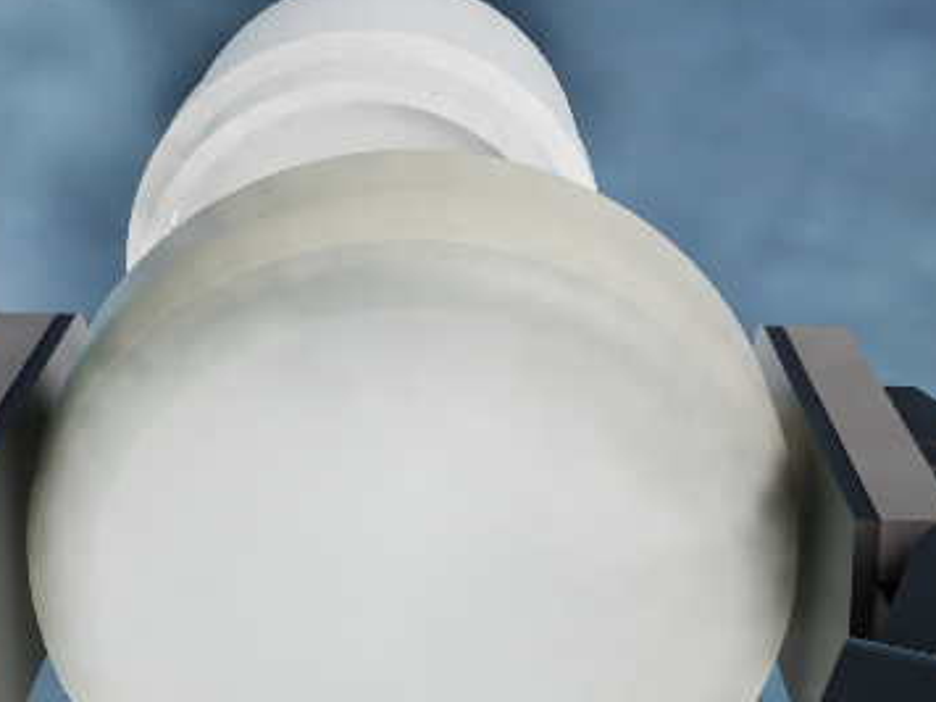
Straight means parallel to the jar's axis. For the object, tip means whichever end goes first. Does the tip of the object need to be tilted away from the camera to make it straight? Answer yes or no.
yes
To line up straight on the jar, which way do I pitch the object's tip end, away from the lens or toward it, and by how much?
Away from the lens, 7.2°
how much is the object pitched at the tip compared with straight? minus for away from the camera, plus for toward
+7.2°
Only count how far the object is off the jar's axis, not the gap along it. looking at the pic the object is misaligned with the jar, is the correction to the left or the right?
to the left
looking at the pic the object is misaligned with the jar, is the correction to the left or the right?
to the left
